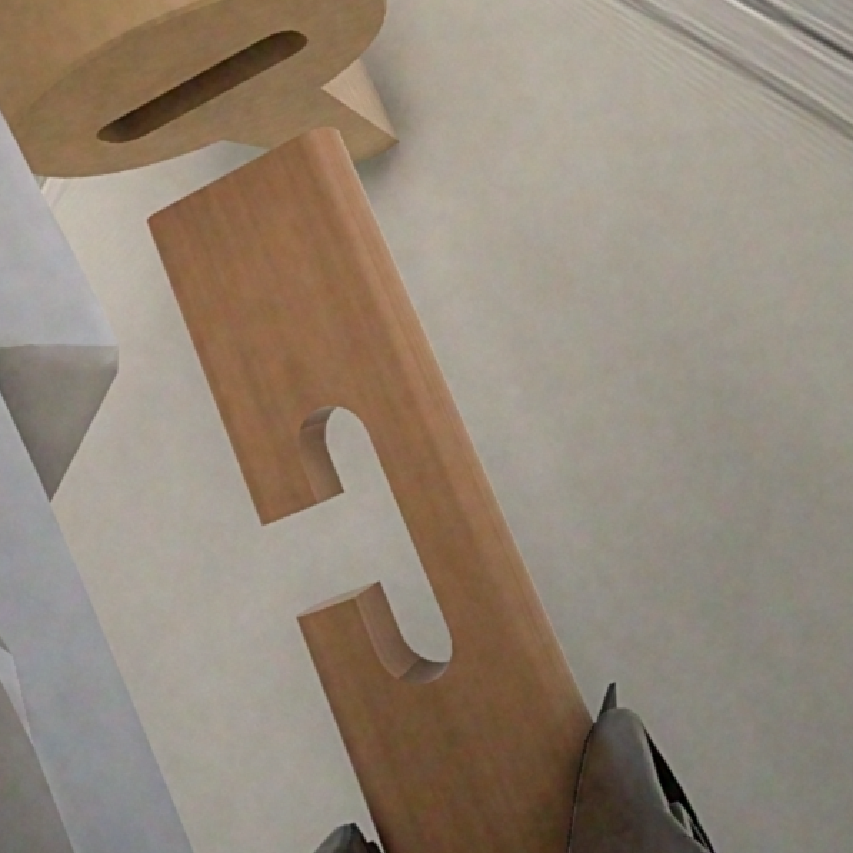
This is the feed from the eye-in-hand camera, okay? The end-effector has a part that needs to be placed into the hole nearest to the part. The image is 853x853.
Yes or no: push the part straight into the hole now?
No. Roll the part 4.2 degrees clockwise, as seen from its tail end. Then guide it straight in.
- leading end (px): (240,177)
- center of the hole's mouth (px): (201,89)
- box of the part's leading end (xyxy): [146, 127, 338, 224]
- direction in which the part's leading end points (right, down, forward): [-0.37, -0.90, 0.25]
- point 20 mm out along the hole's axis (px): (259,230)
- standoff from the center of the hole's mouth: 13 mm
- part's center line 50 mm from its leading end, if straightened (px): (399,561)
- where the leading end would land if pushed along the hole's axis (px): (204,89)
